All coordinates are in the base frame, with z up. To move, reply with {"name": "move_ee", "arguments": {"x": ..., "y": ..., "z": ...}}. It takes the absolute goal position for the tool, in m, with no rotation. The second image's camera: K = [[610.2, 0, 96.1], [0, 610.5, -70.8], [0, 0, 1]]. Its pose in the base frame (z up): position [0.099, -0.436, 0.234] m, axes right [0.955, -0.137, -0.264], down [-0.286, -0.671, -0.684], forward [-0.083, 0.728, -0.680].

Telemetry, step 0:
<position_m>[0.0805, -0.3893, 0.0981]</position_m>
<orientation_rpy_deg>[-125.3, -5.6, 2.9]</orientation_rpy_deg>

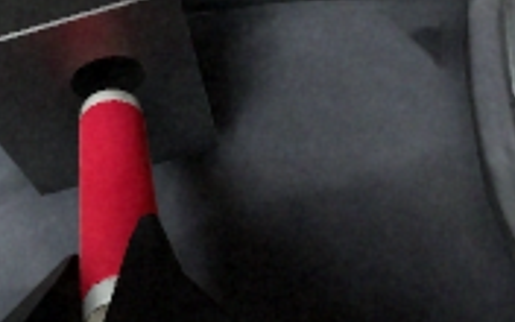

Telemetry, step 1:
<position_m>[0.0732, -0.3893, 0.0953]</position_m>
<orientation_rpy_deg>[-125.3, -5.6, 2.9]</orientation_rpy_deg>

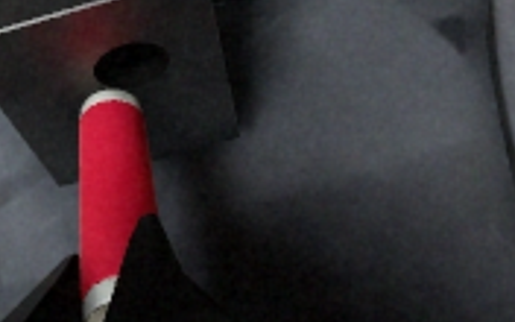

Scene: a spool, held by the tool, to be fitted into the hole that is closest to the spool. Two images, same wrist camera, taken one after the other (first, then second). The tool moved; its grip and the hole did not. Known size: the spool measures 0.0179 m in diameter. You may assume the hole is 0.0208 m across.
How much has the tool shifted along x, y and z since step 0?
[-0.0073, 0.0000, -0.0028]
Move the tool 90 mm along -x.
{"name": "move_ee", "arguments": {"x": -0.0168, "y": -0.3893, "z": 0.0953}}
